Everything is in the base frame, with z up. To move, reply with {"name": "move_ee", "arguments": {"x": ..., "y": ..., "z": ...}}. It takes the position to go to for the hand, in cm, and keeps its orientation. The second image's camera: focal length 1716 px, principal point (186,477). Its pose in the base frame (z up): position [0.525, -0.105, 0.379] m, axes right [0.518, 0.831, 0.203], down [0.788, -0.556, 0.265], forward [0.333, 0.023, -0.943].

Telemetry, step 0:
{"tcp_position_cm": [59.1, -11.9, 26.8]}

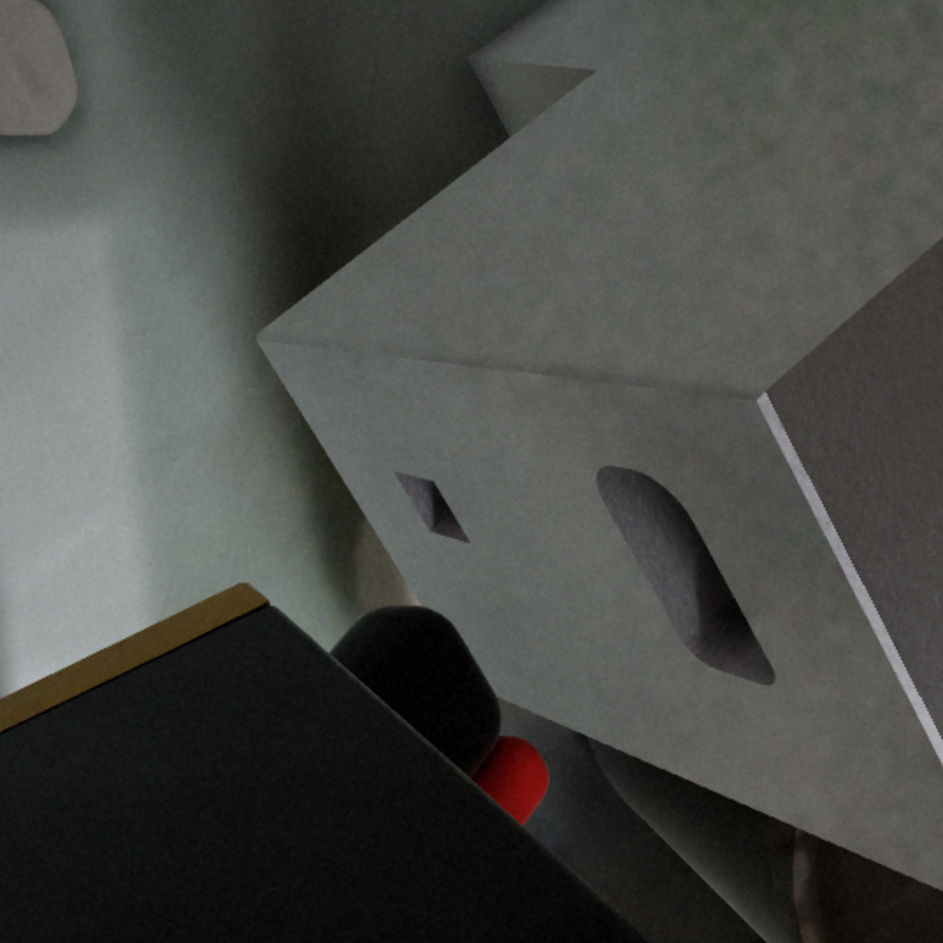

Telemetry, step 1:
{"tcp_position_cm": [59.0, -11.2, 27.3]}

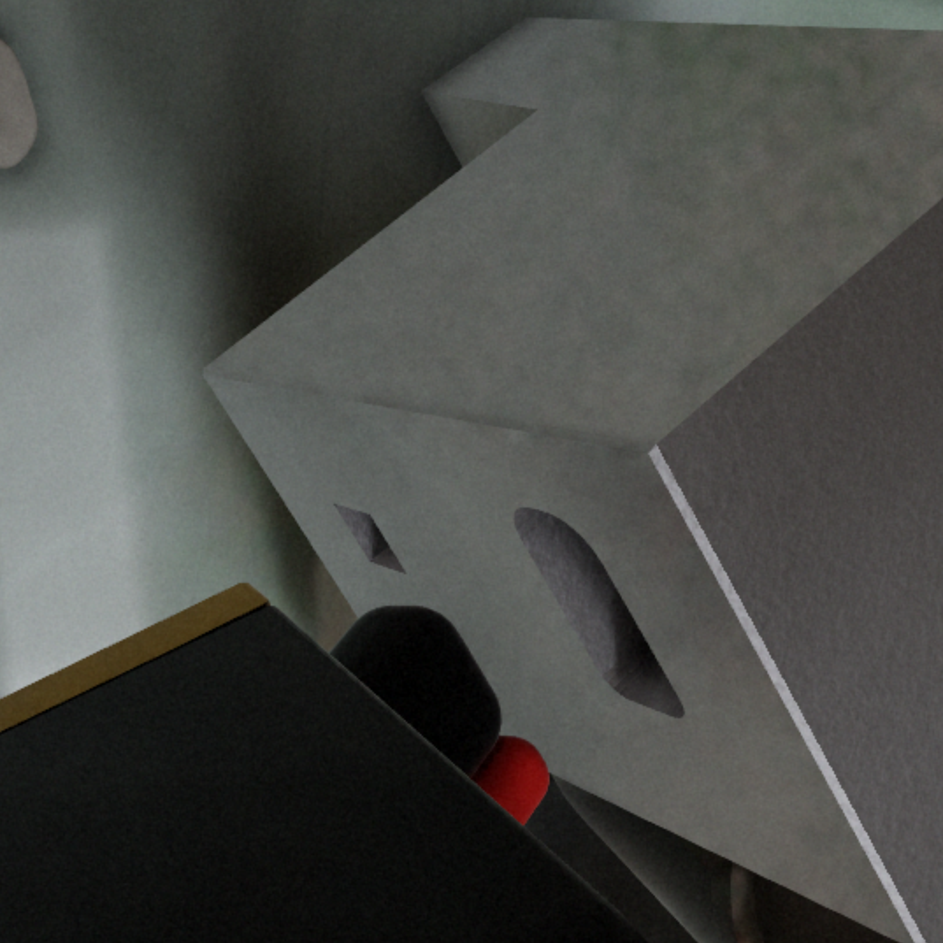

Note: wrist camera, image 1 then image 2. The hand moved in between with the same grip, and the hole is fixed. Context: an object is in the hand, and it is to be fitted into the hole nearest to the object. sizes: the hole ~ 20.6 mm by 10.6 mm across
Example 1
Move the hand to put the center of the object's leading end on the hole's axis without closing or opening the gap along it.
{"name": "move_ee", "arguments": {"x": 59.2, "y": -11.2, "z": 27.5}}
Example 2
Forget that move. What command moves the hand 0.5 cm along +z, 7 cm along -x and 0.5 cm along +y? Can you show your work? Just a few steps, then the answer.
Now at [59.0, -11.2, 27.3]
Move by [-7.0, 0.5, 0.5]
x: 59.0 - 7.0 = 52.0
y: -11.2 + 0.5 = -10.7
z: 27.3 + 0.5 = 27.8
Final answer: {"name": "move_ee", "arguments": {"x": 52.0, "y": -10.7, "z": 27.8}}
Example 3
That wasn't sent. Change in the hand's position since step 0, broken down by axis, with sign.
[-0.1, 0.7, 0.5]
